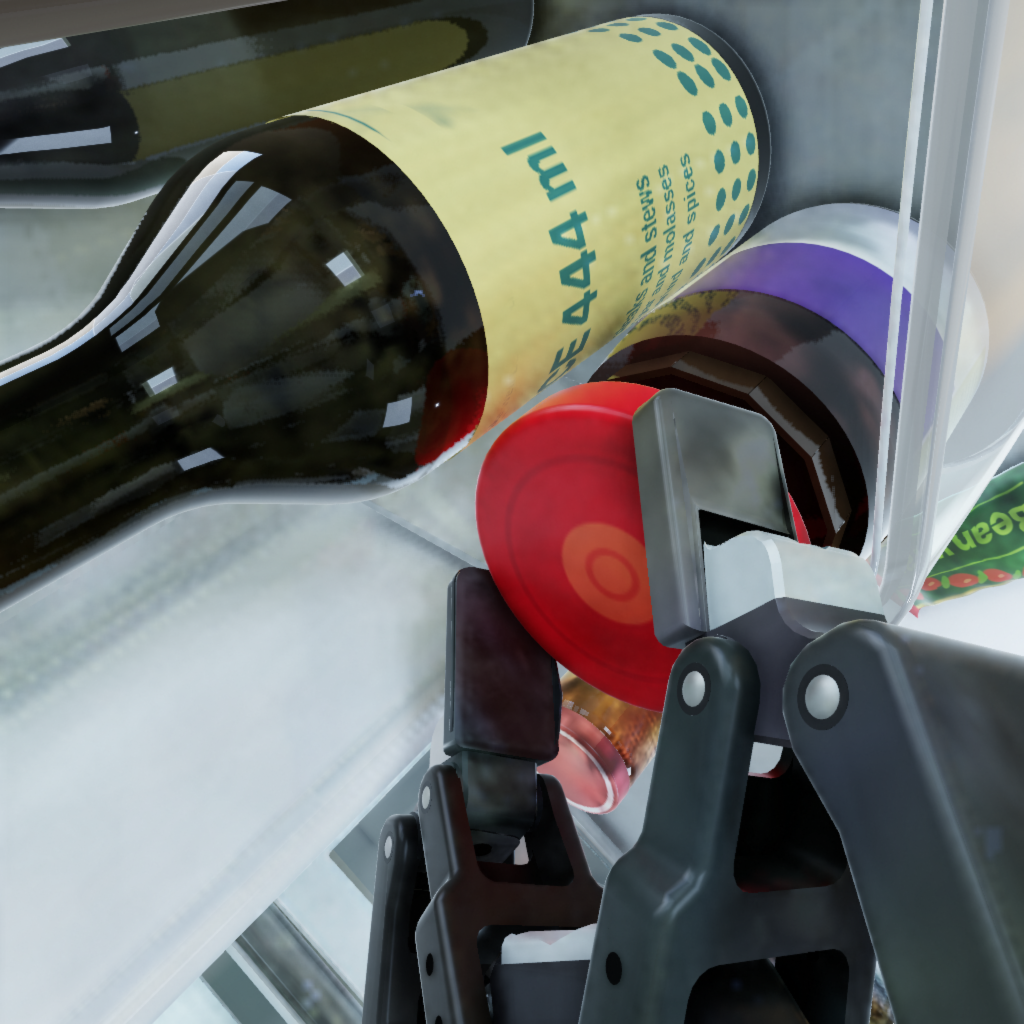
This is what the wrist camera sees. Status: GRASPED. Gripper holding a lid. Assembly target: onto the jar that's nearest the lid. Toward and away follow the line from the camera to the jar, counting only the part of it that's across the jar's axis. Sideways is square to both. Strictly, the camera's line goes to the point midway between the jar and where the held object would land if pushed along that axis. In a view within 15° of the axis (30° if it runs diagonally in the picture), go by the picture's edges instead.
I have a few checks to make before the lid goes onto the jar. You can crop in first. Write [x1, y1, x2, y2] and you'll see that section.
[404, 130, 1024, 750]
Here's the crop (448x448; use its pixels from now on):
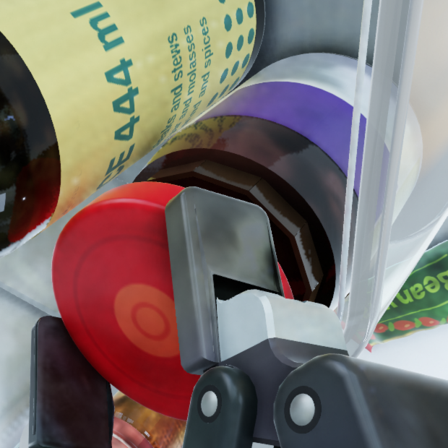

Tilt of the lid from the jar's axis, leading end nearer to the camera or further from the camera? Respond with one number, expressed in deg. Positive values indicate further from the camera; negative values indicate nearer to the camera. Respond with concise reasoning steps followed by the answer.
If it were straight, the lid would be seen about 48° from end-on
It's seen about 45° from end-on
Its rear end leans 48 - 45 = 3° nearer to the camera, so its leading end points further from the camera
Answer: 3

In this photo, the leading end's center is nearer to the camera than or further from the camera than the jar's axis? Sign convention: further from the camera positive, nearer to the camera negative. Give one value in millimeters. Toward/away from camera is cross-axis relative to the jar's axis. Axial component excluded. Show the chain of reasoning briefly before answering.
Leading end at (172, 298), jar at (204, 270)
Gap along the axis ≈ 15.4 mm
Pushed straight on, it lands at (202, 268)
Its miss has a component of 0.1 px nearer to the camera
Scale that way ≈ 2.68 px/mm
Offset = 0.1 / 2.68 = 0.0 mm
Answer: 0.0

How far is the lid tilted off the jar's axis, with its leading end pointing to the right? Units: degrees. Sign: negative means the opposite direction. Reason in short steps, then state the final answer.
Leading end at (172, 298)
10 mm back along its center line: (152, 319)
If it were straight, that would be at (150, 320)
The difference has a component of 0.3 px to the right
At about 4.13 px/mm, that's 0.3 / 4.13 = 0.1 mm
Its rear end leans asin(0.1 / 10) = 1° that way, so its leading end points to the left
Answer: -1
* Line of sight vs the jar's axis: 44°
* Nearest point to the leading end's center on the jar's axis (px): (174, 300)
